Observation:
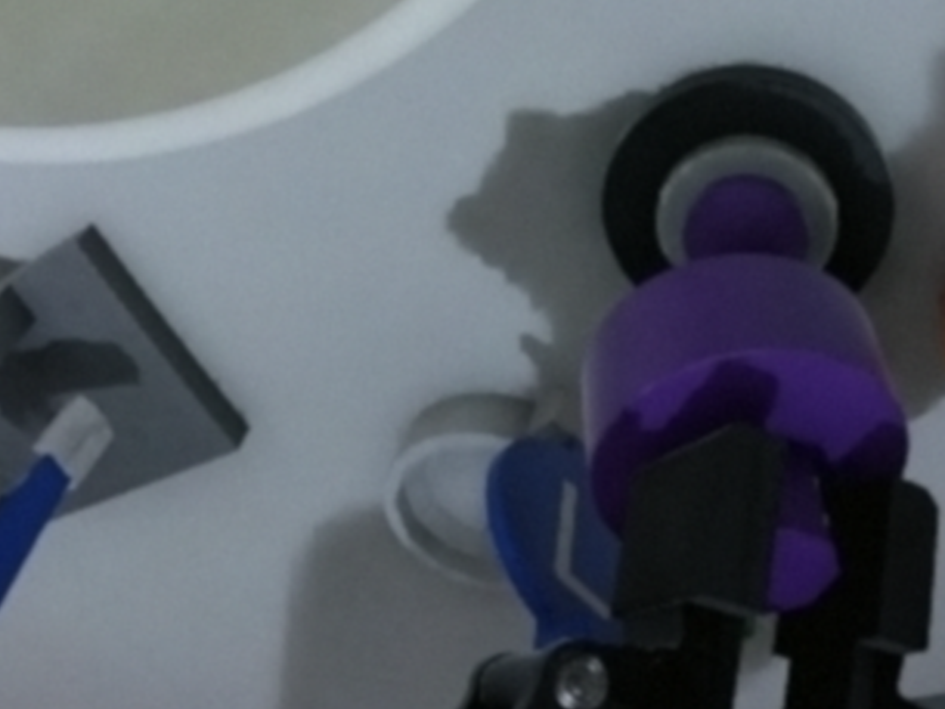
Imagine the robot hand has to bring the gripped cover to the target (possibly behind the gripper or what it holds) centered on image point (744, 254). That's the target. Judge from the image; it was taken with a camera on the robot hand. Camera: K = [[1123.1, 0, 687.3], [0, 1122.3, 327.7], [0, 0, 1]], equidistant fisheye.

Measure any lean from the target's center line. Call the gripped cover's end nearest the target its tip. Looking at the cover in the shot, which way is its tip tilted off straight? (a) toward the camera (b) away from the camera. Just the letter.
a
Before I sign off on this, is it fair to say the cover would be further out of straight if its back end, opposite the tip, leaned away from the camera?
Yes
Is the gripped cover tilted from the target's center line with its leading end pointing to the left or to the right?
Left
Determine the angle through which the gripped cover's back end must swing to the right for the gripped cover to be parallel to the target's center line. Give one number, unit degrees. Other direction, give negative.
-11
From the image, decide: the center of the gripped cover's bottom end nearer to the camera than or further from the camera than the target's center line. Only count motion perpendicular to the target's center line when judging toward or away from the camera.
Nearer
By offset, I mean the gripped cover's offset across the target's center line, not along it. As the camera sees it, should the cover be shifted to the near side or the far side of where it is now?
the far side
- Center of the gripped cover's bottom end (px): (730, 373)
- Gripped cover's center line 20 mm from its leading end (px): (754, 488)
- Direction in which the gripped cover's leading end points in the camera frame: [-0.11, -0.63, 0.77]
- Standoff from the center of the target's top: 33.3 mm
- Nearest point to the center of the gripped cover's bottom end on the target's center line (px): (735, 387)
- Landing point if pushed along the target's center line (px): (740, 241)
